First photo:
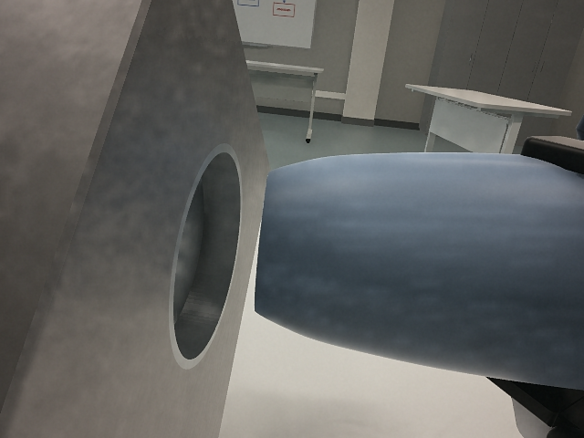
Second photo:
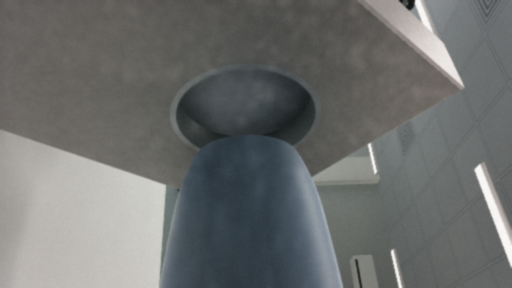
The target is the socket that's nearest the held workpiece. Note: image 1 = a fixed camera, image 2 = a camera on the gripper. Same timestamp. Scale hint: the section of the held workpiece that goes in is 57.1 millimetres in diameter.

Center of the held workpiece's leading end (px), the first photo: (261, 240)
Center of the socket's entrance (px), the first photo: (214, 254)
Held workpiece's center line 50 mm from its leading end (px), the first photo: (409, 255)
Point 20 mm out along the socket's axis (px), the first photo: (278, 264)
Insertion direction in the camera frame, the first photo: [-0.99, -0.14, 0.09]
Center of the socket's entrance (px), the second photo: (246, 119)
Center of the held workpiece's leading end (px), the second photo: (246, 159)
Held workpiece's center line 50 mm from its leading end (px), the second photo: (250, 271)
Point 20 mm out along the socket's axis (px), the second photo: (247, 156)
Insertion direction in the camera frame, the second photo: [-0.05, -0.81, 0.59]
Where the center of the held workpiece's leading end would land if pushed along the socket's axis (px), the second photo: (246, 138)
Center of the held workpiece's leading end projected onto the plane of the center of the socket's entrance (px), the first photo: (227, 235)

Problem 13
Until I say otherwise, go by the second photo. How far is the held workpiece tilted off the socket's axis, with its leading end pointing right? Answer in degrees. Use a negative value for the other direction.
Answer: 0

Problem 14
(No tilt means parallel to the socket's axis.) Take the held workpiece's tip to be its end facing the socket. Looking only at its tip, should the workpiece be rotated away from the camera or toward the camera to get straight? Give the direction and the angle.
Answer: Away from the camera, 7°

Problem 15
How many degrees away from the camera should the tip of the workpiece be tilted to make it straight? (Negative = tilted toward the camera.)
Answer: 7°

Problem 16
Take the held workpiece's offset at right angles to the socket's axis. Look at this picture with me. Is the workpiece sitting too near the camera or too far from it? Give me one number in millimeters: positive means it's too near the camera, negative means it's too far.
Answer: -14.2 mm

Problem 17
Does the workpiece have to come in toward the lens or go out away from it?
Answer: in
